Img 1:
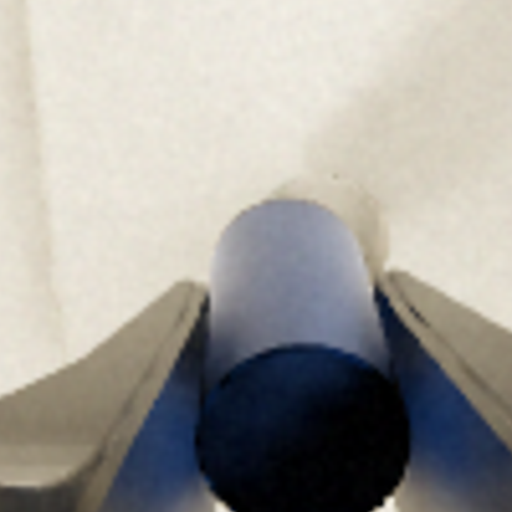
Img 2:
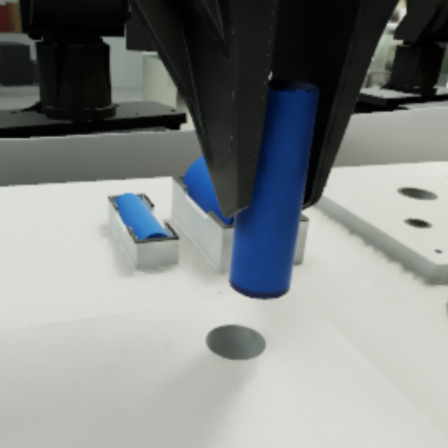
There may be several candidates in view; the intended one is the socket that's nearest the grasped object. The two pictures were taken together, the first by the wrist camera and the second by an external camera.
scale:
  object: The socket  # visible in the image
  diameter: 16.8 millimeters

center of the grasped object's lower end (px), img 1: (287, 268)
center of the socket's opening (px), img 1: (318, 244)
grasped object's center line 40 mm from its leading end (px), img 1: (297, 398)
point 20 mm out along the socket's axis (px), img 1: (326, 290)
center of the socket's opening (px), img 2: (235, 341)
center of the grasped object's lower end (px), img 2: (259, 285)
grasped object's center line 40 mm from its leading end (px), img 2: (278, 130)
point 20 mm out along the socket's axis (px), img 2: (242, 278)
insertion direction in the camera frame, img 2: [-0.06, 0.89, 0.46]
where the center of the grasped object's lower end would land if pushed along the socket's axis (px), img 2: (252, 343)
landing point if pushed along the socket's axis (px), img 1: (283, 227)

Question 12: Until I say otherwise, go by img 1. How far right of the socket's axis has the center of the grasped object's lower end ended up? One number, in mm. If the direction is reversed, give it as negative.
-4.1

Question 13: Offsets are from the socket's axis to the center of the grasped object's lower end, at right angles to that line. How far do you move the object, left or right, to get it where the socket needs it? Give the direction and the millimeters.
4.1 mm right

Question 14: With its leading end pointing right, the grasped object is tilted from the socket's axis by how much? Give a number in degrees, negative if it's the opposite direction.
0

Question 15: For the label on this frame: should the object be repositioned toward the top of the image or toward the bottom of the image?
Bottom

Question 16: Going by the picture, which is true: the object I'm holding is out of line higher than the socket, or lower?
higher
